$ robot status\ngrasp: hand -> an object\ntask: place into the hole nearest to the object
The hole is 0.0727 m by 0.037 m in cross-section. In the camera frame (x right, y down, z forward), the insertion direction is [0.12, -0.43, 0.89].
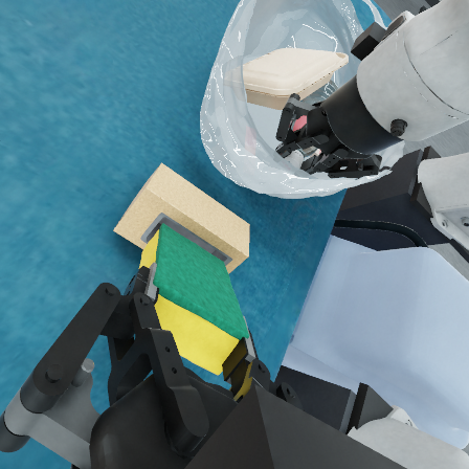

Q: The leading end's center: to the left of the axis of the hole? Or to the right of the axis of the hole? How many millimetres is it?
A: left, 0.1 mm

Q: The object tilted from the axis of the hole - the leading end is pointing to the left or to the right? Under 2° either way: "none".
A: left

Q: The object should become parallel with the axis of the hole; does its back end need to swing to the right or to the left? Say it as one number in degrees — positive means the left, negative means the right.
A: 9

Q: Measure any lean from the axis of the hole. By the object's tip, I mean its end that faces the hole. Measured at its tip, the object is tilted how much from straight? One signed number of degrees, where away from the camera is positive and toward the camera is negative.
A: +21°
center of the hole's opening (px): (185, 249)
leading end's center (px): (183, 256)
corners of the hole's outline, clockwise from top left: (164, 215), (228, 258), (205, 278), (143, 239)
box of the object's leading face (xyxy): [141, 221, 223, 289]
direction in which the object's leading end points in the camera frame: [-0.13, -0.14, 0.98]
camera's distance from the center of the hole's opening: 29.2 cm
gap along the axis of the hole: 8.5 mm
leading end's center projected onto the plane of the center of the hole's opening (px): (185, 250)
